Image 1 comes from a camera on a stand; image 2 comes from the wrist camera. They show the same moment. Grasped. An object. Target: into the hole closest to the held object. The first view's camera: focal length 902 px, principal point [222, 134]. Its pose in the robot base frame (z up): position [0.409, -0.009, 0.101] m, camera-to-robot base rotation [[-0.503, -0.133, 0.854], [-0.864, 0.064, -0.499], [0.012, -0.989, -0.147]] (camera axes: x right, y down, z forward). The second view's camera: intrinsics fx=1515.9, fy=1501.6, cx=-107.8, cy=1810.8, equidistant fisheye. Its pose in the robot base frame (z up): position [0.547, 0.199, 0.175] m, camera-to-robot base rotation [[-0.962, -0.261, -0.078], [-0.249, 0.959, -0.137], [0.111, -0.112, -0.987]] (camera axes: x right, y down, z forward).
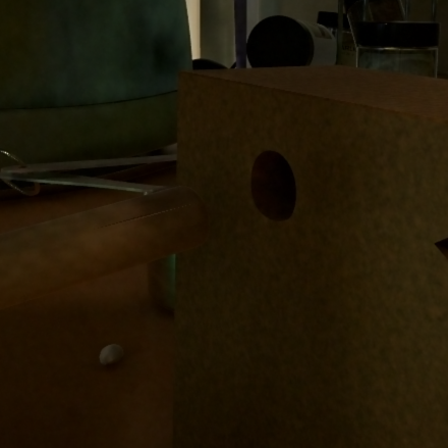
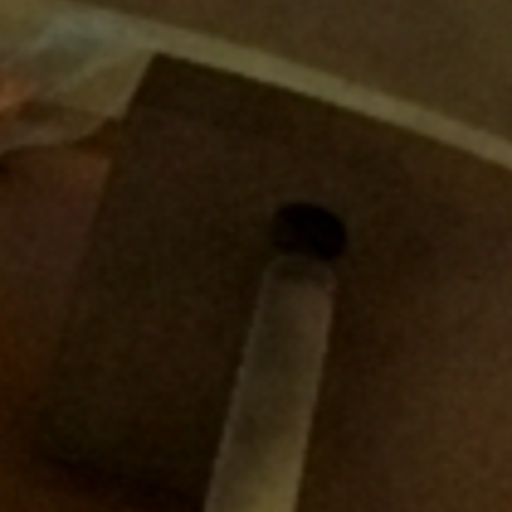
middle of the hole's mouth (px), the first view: [272, 187]
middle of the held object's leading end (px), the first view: [200, 214]
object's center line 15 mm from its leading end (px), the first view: [119, 237]
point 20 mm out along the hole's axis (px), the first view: [172, 199]
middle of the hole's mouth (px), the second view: [307, 234]
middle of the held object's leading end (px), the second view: [300, 273]
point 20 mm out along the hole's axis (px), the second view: [302, 269]
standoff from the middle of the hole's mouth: 15.0 mm
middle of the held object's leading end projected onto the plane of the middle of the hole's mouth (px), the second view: [304, 247]
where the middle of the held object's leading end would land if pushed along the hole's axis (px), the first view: [273, 204]
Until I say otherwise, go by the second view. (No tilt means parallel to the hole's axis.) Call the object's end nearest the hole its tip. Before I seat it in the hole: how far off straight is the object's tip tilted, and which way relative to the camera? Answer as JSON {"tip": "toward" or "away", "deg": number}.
{"tip": "toward", "deg": 8}
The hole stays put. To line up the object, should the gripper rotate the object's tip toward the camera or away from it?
Rotate the tip 8° away from the camera.
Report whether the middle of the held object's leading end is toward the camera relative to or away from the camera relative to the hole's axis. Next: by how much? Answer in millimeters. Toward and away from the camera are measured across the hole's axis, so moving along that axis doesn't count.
3.0 mm away
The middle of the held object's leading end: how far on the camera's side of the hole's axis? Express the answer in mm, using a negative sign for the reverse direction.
-3.0
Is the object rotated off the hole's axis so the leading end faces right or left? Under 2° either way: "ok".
ok
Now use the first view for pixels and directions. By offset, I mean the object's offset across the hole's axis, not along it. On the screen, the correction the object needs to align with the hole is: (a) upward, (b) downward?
(a) upward
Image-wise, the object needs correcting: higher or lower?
Higher
